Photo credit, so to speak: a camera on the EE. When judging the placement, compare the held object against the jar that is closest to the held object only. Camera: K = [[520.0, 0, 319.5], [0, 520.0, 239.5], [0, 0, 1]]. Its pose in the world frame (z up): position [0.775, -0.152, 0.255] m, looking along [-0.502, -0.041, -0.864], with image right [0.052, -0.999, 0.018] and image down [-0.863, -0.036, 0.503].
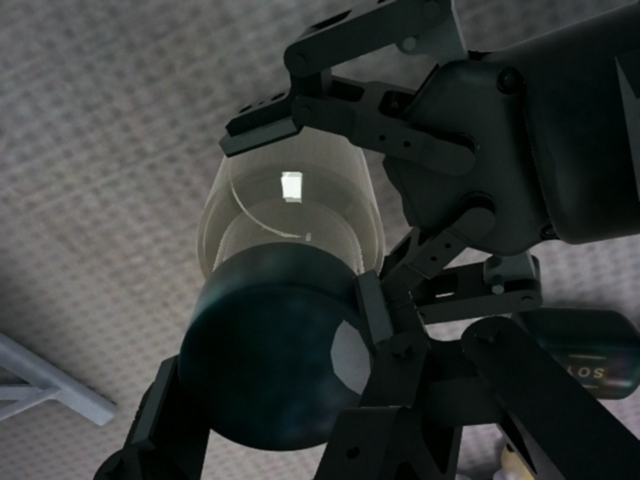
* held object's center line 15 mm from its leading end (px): (283, 348)
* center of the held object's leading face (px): (284, 322)
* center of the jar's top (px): (287, 303)
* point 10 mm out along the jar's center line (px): (286, 322)
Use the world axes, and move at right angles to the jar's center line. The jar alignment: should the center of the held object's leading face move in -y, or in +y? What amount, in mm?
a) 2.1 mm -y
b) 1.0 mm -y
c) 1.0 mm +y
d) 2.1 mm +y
b
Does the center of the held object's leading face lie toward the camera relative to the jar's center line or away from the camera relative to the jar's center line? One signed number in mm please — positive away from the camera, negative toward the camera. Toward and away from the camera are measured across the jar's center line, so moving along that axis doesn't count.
3.4
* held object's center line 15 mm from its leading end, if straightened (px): (282, 353)
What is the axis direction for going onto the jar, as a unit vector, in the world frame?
[0.00, 0.00, -1.00]
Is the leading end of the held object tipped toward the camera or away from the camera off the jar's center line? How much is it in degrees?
7° away
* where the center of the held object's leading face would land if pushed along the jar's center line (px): (284, 311)
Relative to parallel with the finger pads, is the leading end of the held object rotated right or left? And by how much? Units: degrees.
0°
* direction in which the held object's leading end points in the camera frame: [-0.04, -0.40, 0.92]
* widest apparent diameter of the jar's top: 161 px
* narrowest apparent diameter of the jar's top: 129 px
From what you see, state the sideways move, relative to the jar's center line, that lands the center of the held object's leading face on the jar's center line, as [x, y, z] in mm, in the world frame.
[3.4, -1.0, 0.0]
